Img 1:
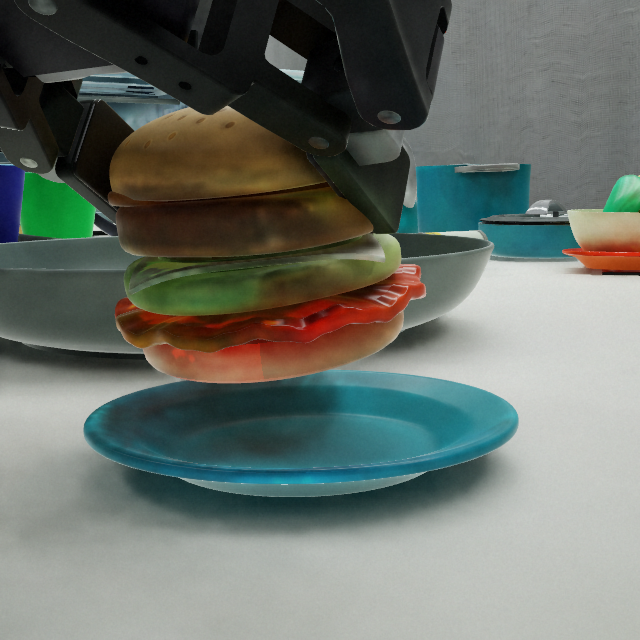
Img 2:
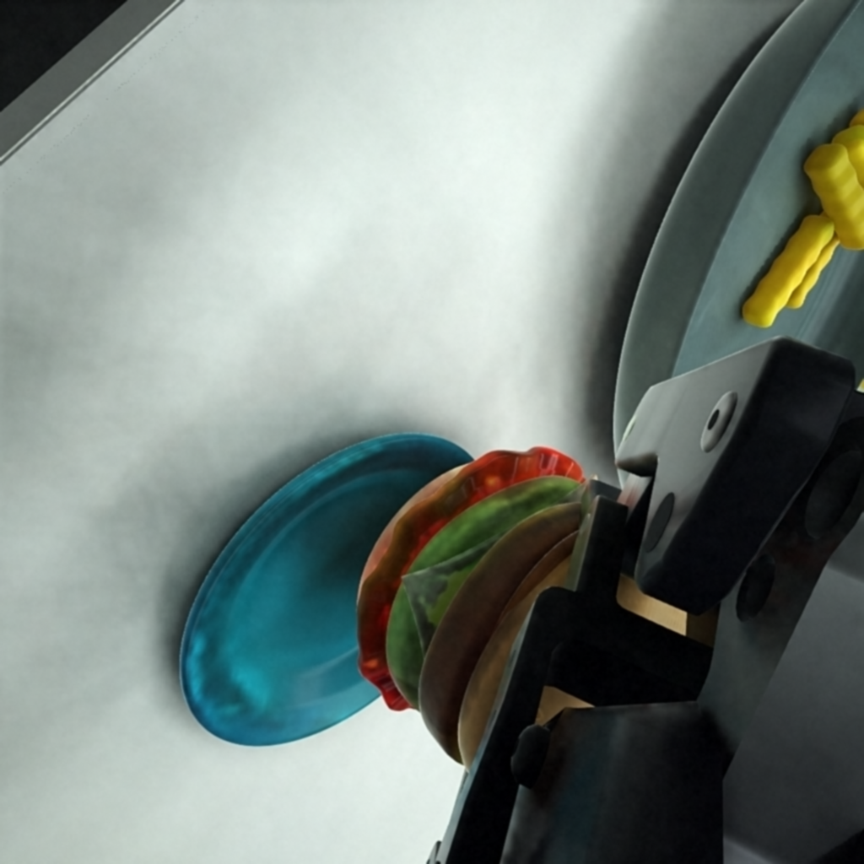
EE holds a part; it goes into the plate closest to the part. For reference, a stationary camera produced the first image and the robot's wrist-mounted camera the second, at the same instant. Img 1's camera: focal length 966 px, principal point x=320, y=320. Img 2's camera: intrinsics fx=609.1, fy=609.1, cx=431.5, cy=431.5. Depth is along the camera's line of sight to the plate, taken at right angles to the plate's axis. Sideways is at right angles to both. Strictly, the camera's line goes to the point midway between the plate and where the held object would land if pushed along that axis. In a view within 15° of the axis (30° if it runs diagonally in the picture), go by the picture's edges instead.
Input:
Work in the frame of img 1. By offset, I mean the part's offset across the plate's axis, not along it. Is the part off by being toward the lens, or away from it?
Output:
Away from the lens, 24.1 mm.
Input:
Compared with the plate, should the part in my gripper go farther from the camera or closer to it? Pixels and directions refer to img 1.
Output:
It should go closer to the camera.
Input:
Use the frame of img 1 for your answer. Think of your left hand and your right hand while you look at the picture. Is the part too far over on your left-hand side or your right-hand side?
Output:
It's too far over on the left-hand side.
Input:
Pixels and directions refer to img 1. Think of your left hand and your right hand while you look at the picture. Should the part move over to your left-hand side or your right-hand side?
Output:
It should move over to the right-hand side.
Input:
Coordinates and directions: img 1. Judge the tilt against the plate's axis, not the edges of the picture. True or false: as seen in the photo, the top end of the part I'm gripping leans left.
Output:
True
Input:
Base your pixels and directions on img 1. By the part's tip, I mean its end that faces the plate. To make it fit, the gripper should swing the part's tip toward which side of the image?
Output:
Left
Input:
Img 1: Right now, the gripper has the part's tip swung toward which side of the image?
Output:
Right
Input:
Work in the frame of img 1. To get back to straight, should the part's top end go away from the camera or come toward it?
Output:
Away
